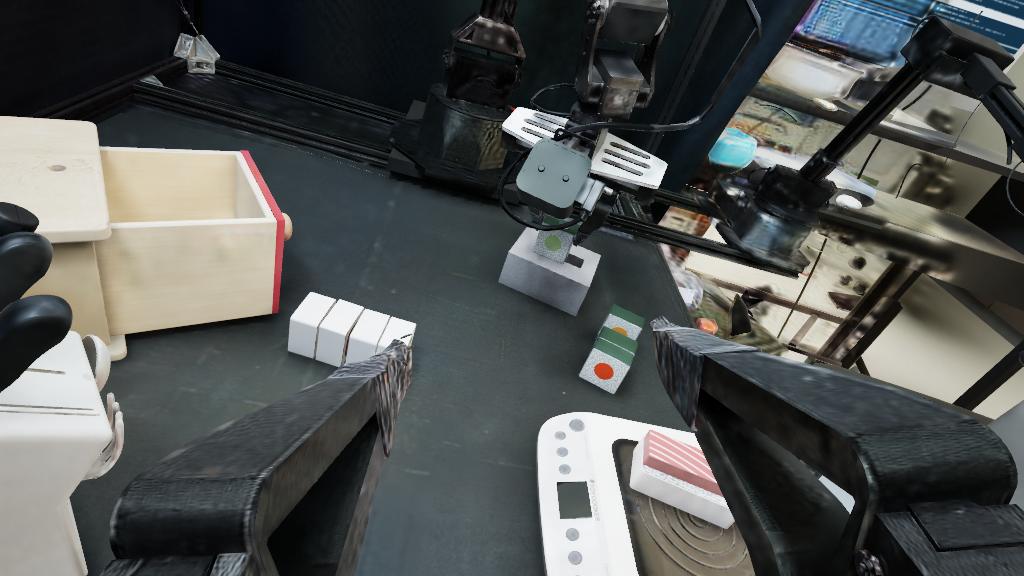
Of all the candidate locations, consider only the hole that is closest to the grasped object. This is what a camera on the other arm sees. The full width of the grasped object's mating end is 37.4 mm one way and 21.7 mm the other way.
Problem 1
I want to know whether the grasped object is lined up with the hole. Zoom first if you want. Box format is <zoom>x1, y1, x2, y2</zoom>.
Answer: <zoom>490, 160, 630, 300</zoom>
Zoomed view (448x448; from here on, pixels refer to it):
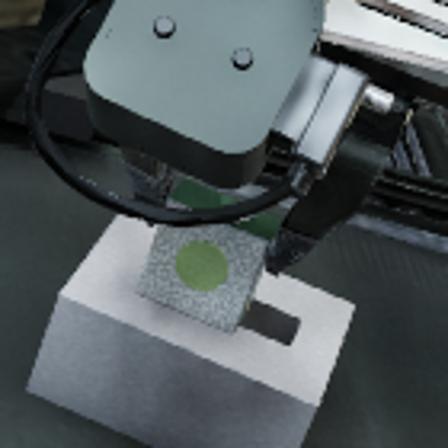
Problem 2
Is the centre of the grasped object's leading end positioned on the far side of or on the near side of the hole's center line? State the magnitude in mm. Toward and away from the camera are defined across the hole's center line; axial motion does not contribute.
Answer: Can't tell exactly from this view: probably between 21.0 mm to the near side and 10.0 mm to the near side. I'd look again from closer, or from another side.
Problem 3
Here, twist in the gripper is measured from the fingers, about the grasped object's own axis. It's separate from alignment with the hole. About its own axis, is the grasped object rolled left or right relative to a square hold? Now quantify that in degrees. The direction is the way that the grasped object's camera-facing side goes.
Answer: 1.9° right
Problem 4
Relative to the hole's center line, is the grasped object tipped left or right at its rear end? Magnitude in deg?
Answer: 1.0° left
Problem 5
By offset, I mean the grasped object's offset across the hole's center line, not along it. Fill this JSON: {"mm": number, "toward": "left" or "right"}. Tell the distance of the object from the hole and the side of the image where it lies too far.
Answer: {"mm": 18.6, "toward": "left"}
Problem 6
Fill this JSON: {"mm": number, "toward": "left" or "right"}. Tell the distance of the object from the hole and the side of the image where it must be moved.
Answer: {"mm": 18.6, "toward": "right"}
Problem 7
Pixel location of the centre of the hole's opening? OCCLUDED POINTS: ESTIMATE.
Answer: (245, 311)
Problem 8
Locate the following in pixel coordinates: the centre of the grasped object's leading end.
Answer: (191, 302)
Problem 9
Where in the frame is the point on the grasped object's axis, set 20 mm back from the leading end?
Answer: (210, 254)
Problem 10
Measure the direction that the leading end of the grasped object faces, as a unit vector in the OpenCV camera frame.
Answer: [-0.28, 0.80, 0.54]
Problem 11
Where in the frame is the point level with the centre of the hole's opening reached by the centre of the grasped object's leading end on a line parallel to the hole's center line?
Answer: (190, 306)
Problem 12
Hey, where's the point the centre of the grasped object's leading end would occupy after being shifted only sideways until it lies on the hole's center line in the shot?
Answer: (246, 308)
